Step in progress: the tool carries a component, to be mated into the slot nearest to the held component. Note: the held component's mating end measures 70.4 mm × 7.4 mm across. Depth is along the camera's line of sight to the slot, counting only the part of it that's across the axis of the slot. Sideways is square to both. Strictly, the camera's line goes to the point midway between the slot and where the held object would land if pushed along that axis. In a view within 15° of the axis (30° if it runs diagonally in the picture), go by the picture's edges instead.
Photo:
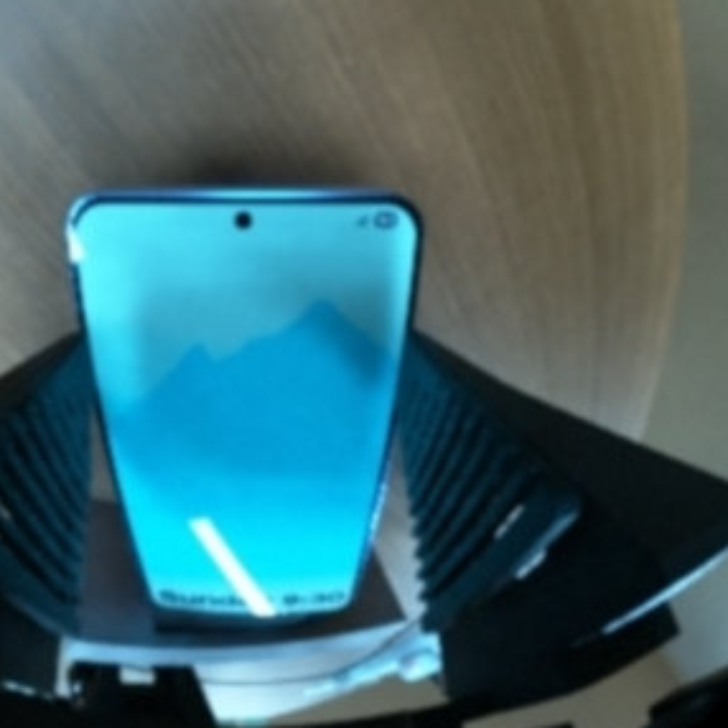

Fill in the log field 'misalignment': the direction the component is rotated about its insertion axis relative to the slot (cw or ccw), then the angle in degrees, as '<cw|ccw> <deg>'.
cw 15
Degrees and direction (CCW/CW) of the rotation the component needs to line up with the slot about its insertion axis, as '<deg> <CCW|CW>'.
15 CCW
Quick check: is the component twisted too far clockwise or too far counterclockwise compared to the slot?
clockwise
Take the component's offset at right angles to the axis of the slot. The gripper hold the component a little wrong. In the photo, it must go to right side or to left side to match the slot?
Right side
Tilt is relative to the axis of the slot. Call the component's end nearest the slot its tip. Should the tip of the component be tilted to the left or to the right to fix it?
The tip should be tilted to the left.
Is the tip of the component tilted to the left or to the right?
The tip is tilted to the right.
